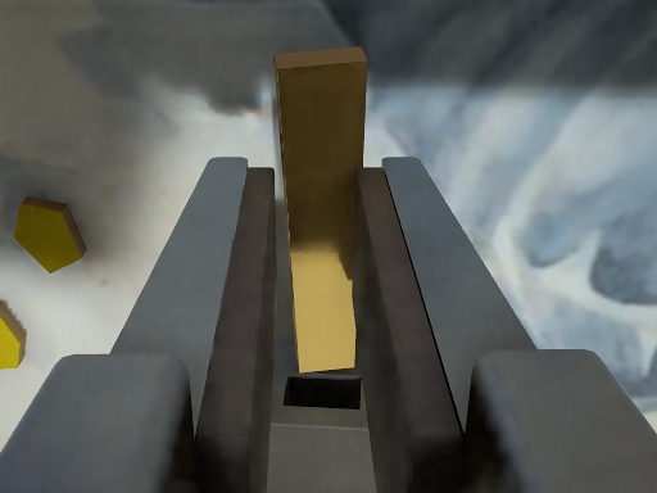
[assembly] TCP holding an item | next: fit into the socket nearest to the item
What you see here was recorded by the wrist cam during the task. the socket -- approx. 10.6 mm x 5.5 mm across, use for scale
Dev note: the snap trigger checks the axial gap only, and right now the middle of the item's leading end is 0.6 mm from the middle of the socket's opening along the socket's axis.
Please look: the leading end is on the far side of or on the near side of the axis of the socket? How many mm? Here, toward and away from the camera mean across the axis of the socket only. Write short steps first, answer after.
Leading end at (324, 361), socket at (322, 390)
Gap along the axis ≈ 0.6 mm
Pushed straight in, it lands at (325, 364)
Its miss has a component of 26.1 px to the far side
Scale that way ≈ 5.99 px/mm
Offset = 26.1 / 5.99 = 4.4 mm
Final answer: far side, 4.4 mm
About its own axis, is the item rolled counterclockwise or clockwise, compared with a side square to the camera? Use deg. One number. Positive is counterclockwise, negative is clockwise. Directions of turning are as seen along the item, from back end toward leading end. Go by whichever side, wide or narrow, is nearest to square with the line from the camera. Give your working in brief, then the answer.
Across its leading end, its midline runs from (297, 365) to (352, 358)
Square to the camera, that would run from (297, 361) to (352, 361)
So it's rolled about 9° counterclockwise
Final answer: 9
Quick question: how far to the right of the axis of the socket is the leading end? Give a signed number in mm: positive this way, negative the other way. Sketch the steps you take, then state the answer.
Leading end at (324, 361), socket at (322, 390)
Gap along the axis ≈ 0.6 mm
Pushed straight in, it lands at (325, 364)
Its miss has a component of 3.1 px right
Scale that way ≈ 7.09 px/mm
Offset = 3.1 / 7.09 = 0.4 mm
Final answer: 0.4
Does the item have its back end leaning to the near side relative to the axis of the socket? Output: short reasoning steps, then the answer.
If it were straight, the item would be seen about 35° from end-on
It's seen about 43° from end-on
Its back end leans 43 - 35 = 8° to the far side, so its leading end points to the near side
Final answer: no
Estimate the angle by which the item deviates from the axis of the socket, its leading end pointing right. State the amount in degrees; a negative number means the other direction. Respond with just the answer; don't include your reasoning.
-1
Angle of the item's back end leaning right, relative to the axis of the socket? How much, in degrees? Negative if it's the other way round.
1
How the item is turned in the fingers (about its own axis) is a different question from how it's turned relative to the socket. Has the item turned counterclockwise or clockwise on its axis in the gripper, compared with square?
counterclockwise
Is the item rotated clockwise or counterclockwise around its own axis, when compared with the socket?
counterclockwise
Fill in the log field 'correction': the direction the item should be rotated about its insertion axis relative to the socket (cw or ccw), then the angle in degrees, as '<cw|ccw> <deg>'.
cw 14
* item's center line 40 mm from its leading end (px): (322, 110)
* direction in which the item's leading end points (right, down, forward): [0.01, 0.78, 0.62]
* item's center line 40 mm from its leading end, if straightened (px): (318, 139)
